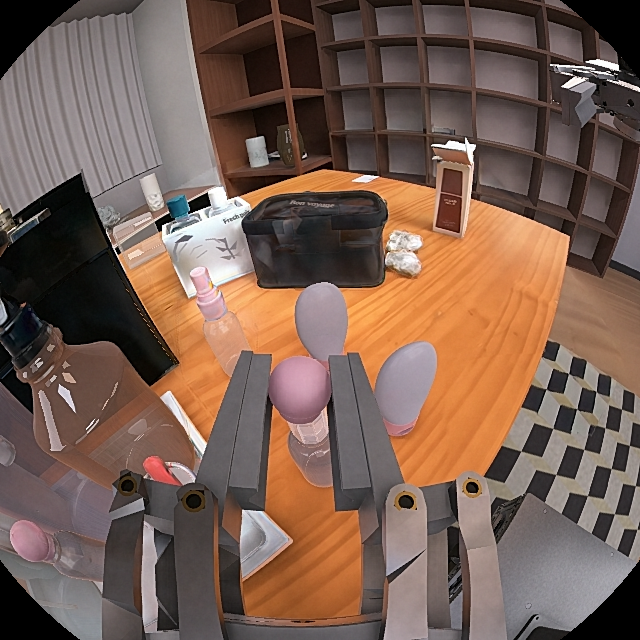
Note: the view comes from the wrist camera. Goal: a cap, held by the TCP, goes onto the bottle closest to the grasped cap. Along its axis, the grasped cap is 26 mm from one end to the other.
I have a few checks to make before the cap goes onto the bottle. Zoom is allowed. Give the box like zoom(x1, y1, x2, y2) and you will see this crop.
zoom(250, 350, 350, 450)
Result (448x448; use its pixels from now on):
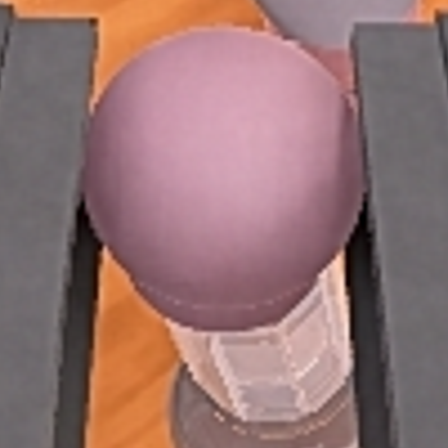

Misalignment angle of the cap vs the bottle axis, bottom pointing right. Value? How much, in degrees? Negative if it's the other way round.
-11

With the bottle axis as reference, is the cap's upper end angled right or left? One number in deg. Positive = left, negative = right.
-11

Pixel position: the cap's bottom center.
[222, 248]

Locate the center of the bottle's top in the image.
[243, 261]

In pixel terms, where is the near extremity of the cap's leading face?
[250, 331]

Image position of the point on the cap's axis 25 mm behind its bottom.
[224, 79]

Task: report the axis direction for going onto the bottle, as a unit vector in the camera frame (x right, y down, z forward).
[0.11, 0.73, 0.67]

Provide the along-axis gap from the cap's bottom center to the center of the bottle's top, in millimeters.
2.7 mm

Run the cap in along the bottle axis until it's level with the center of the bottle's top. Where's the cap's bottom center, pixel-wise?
[227, 262]

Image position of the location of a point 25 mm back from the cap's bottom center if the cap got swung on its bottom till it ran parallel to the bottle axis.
[170, 95]

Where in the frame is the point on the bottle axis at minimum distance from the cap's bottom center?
[239, 247]
